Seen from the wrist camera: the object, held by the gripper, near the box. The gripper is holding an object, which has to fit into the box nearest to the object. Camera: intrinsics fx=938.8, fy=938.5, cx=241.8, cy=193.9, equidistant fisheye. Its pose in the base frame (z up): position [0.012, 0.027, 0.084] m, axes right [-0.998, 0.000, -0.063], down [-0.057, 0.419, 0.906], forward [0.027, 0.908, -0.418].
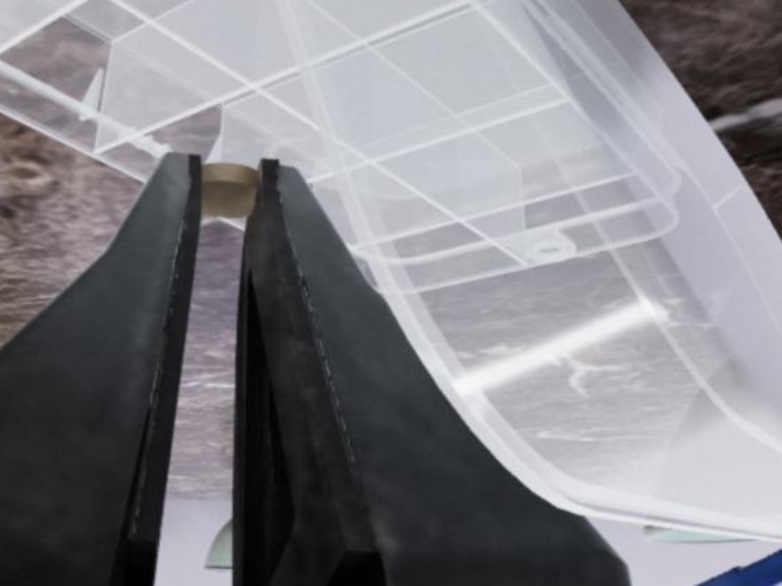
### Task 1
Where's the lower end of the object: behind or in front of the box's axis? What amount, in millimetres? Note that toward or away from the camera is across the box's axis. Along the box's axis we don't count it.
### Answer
0 mm
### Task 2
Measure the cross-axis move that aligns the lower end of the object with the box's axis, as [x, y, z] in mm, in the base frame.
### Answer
[-0.3, -0.1, 0.0]
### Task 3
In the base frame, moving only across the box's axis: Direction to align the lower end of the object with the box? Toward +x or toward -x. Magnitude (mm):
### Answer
0 mm
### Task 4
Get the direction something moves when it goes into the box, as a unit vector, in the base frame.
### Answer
[0.00, 0.00, -1.00]
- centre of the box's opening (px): (230, 157)
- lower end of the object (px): (227, 172)
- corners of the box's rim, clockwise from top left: (97, 154), (252, 89), (366, 162), (213, 210)
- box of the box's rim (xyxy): [97, 89, 366, 210]
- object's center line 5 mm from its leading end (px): (224, 204)
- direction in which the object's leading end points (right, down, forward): [0.06, -0.90, 0.43]
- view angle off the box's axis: 63°
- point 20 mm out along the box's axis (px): (220, 291)
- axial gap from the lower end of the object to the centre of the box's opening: 2 mm
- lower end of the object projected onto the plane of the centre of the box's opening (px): (228, 158)
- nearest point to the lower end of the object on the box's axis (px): (229, 172)
